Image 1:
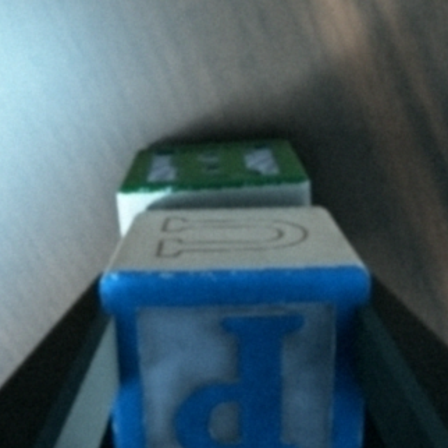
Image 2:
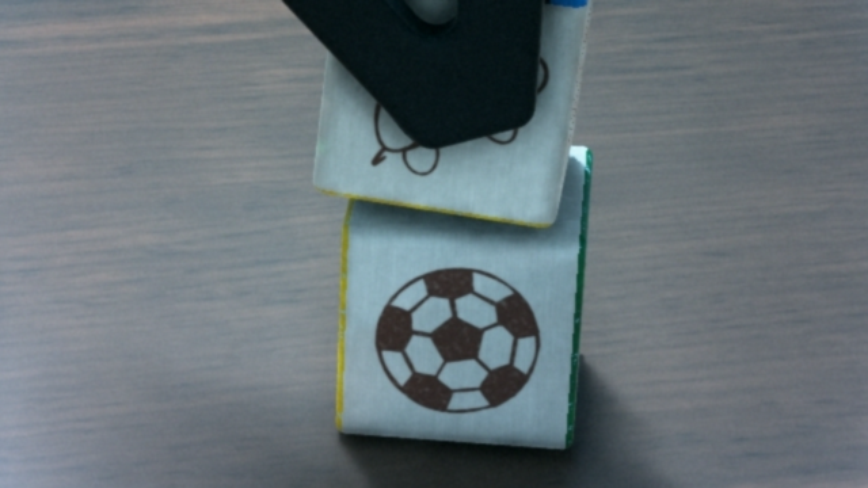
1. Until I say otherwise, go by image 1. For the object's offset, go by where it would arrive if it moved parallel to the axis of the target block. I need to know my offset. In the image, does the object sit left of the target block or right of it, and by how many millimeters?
Right of it, 2 mm

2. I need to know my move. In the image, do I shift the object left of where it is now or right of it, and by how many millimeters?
Left of it, 2 mm

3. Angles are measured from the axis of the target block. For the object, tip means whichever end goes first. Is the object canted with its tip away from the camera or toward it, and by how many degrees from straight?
Tip away from the camera, 4.3°

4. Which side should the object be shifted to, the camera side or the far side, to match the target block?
The camera side, 3 mm.

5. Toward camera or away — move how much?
3 mm toward the camera.

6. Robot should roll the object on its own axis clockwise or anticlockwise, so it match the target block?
anticlockwise

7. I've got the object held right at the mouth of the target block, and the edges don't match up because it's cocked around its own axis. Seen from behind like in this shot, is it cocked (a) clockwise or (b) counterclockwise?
a
